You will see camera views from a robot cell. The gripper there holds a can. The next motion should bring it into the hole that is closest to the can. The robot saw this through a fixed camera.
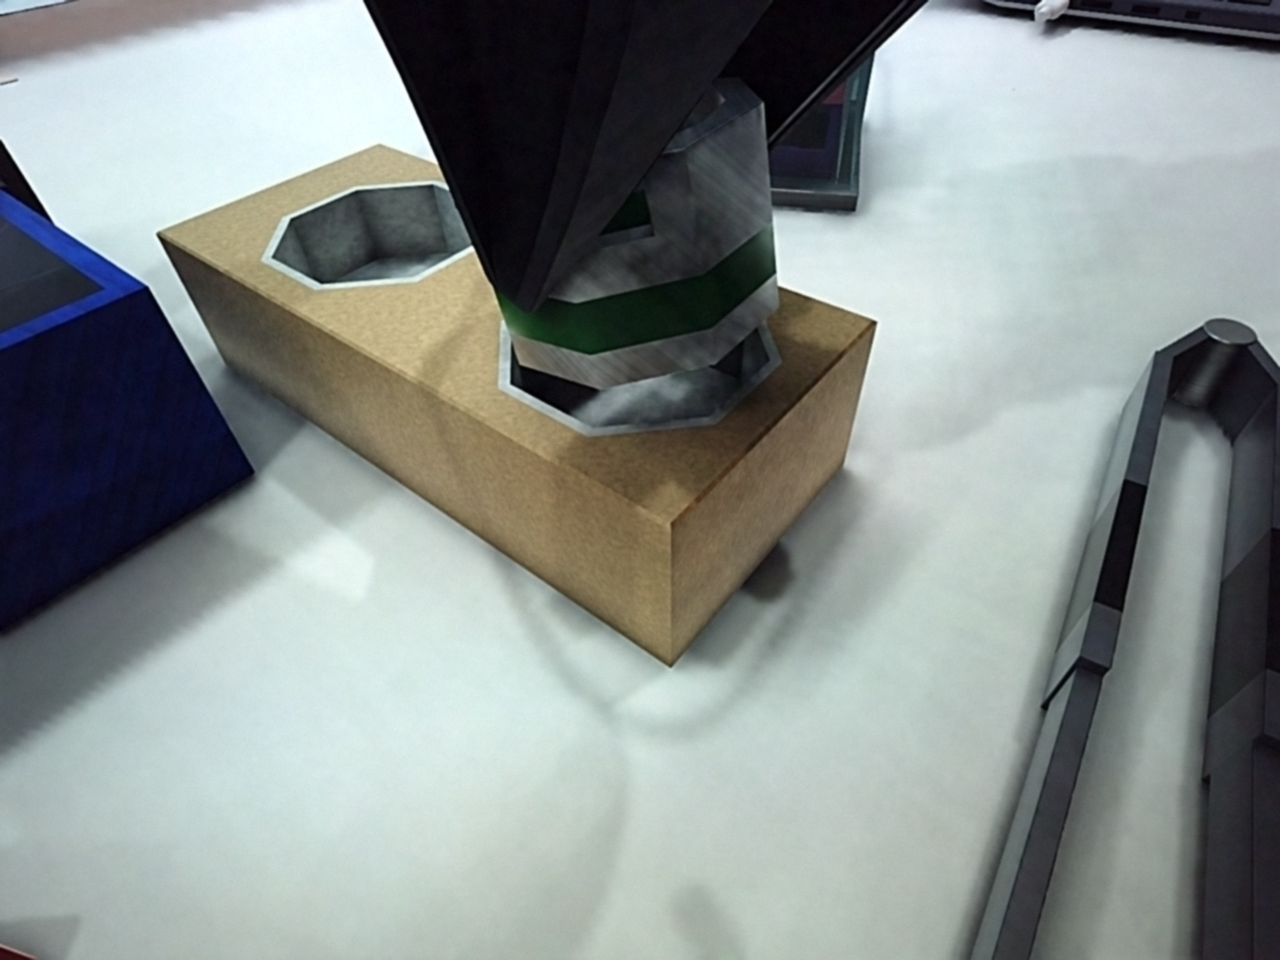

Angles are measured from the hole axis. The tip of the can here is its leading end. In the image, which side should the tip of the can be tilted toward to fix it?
Left

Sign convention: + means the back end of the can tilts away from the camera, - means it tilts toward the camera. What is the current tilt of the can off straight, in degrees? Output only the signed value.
+5

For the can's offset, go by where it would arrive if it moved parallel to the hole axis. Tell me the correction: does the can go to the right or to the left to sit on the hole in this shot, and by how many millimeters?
To the left, 1.5 millimeters

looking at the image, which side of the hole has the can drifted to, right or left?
right

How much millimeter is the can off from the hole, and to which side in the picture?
1.5 mm to the right

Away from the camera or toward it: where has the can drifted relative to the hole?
Toward it
